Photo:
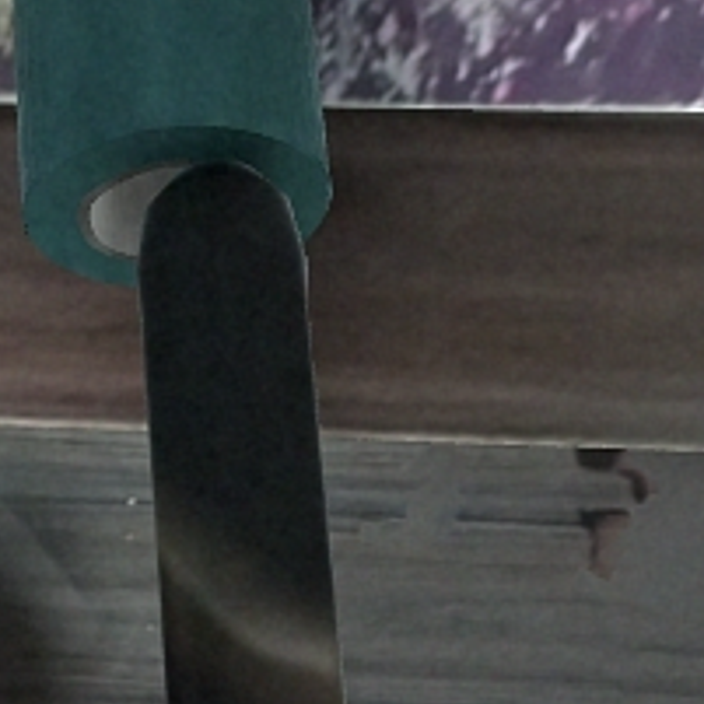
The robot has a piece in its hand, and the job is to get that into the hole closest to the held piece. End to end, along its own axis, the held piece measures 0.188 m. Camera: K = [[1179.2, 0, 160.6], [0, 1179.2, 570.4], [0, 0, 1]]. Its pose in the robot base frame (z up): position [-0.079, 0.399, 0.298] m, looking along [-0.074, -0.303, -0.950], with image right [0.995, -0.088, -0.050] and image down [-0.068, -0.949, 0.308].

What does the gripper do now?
Swing the piece's rear end 2.1 degrees toward the viewer, pivoting on its leading end. Shift the piece 5 mm to the left and 8 mm away from the viewer. Then guide it straight in.
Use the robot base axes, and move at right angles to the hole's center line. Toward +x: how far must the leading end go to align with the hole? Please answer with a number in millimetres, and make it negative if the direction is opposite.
-5
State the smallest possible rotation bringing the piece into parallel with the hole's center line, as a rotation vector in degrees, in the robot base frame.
[-2, 0, 0]
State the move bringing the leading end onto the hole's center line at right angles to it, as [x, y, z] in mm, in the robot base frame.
[-4.7, -4.4, -7.1]
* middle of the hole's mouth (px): [176, 216]
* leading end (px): [213, 174]
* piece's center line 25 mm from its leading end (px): [230, 387]
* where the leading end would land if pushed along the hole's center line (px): [213, 173]
